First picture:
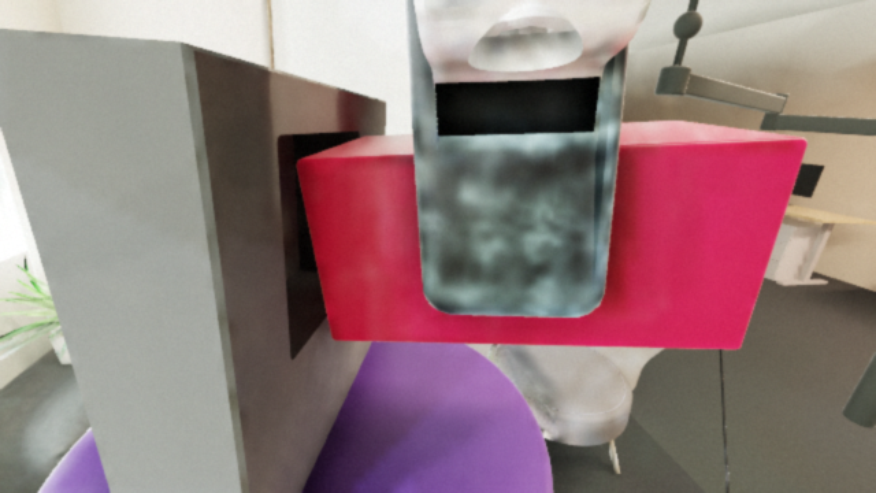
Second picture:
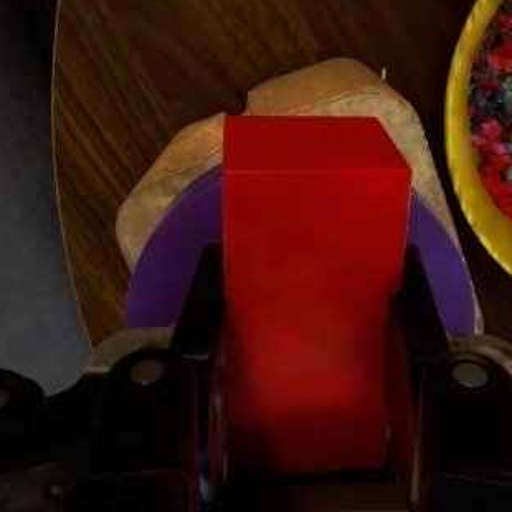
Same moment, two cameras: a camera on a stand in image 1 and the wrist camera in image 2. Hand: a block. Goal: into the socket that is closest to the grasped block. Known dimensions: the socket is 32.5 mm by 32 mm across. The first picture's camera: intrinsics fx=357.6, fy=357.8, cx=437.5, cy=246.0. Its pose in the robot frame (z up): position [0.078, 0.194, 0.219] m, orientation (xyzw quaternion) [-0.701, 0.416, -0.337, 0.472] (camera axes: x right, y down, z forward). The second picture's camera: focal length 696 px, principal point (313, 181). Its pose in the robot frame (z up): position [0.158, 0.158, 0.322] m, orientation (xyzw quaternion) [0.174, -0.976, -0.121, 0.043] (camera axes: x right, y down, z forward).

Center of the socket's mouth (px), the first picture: (330, 228)
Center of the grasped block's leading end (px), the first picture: (348, 226)
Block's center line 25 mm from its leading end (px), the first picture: (488, 224)
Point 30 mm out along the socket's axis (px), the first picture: (503, 246)
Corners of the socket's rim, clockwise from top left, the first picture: (276, 134), (359, 131), (358, 275), (291, 362)
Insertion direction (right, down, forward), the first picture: [-0.99, -0.11, 0.06]
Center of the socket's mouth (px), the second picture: (309, 431)
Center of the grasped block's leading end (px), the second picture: (299, 420)
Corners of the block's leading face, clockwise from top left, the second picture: (227, 377), (359, 373), (385, 470), (226, 479)
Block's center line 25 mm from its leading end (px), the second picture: (304, 313)
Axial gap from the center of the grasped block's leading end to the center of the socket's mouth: 2 mm
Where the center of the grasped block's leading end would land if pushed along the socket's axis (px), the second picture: (299, 431)
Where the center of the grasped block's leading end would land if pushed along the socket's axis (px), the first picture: (334, 225)
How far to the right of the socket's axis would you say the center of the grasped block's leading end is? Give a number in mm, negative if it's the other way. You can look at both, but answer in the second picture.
-2
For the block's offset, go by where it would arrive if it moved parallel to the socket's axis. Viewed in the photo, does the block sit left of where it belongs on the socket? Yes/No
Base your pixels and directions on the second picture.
Yes
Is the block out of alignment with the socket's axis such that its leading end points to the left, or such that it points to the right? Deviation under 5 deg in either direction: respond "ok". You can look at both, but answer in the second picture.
ok
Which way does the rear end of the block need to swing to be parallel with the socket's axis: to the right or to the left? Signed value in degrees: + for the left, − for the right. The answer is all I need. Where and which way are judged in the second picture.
2
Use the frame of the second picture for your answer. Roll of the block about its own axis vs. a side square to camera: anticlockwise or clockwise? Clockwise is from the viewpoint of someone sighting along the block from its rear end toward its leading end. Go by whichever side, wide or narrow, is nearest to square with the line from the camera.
Anticlockwise
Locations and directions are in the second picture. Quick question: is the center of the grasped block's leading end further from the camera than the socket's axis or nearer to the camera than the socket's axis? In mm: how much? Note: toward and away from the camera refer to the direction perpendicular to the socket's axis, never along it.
0 mm
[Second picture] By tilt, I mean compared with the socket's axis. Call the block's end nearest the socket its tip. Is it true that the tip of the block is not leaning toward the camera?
Yes
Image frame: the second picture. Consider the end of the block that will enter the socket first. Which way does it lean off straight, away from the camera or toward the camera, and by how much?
Away from the camera, 7°
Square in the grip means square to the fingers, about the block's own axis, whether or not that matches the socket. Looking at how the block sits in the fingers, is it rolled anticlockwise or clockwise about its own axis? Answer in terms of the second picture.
Anticlockwise
